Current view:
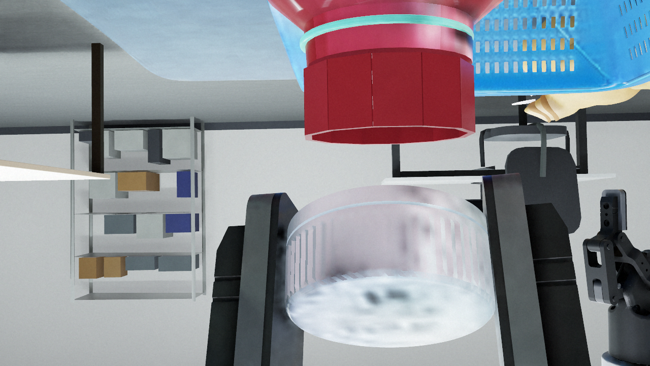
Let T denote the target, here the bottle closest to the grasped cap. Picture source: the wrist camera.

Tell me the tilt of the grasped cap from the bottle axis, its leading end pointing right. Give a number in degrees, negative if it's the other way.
-0.3
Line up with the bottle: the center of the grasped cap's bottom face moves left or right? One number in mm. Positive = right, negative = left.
0.5
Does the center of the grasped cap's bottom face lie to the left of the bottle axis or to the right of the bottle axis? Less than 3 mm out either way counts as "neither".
neither
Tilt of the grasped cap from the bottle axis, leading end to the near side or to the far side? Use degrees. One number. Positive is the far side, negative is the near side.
29.4
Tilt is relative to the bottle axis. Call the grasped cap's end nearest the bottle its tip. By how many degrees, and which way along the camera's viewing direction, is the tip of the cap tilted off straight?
29.4° away from the camera
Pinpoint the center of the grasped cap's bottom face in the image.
(387, 236)
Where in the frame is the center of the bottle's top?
(387, 136)
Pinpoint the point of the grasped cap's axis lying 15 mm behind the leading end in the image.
(389, 308)
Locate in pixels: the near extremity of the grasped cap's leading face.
(385, 184)
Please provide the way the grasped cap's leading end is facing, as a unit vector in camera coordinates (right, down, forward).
[0.03, -0.85, 0.52]
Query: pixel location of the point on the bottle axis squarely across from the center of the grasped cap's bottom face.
(389, 236)
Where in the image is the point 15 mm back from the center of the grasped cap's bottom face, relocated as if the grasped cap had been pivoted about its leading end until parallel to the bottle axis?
(388, 312)
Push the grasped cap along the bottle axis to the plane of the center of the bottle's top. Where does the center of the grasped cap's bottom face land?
(385, 136)
